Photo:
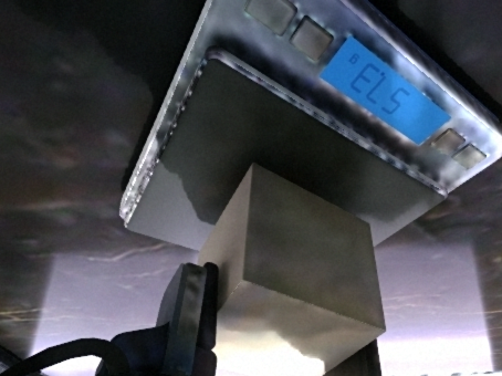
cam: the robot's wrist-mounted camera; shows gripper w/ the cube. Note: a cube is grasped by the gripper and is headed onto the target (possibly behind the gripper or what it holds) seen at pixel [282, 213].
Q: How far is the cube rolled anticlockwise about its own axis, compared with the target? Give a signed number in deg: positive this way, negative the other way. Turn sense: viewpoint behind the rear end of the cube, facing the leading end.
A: 2
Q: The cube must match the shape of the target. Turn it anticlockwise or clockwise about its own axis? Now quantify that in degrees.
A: clockwise, 2°
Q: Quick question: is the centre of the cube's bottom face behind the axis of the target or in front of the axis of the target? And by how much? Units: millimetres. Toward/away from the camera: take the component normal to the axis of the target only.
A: 0 mm
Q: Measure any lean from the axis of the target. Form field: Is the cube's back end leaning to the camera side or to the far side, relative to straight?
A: The back end leans 12° to the camera side.
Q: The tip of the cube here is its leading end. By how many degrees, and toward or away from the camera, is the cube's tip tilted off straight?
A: 12 degrees, away from the camera.
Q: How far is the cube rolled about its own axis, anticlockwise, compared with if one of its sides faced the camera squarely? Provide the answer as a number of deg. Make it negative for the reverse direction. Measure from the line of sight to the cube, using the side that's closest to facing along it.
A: -28
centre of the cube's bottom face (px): [282, 237]
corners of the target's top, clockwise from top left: [207, 47], [452, 197], [315, 286], [122, 228]
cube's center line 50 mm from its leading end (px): [280, 346]
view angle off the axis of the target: 53°
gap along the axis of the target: 12 mm
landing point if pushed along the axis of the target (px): [282, 213]
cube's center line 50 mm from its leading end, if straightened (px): [281, 358]
